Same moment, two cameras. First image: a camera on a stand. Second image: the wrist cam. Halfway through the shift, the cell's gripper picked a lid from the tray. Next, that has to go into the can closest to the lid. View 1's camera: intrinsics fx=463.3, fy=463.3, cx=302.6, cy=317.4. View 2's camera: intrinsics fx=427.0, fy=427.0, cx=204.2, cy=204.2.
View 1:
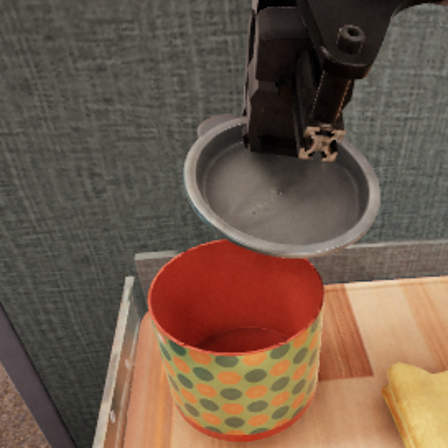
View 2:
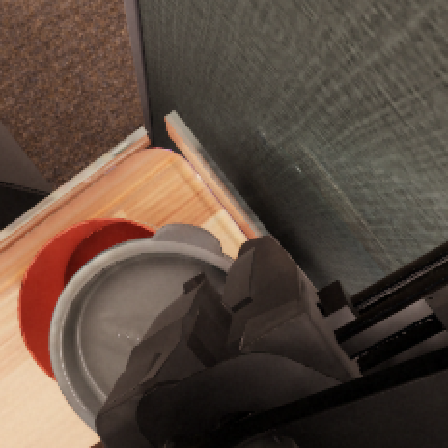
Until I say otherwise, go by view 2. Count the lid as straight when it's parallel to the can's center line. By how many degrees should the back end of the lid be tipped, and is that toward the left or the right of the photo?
8°, toward the right.
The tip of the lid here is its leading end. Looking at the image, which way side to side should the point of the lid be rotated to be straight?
Left
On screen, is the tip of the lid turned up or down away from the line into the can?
up
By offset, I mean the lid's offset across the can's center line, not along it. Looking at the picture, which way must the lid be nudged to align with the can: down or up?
Up
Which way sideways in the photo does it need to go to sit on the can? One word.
left
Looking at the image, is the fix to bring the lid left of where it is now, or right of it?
The fix is to bring it left.
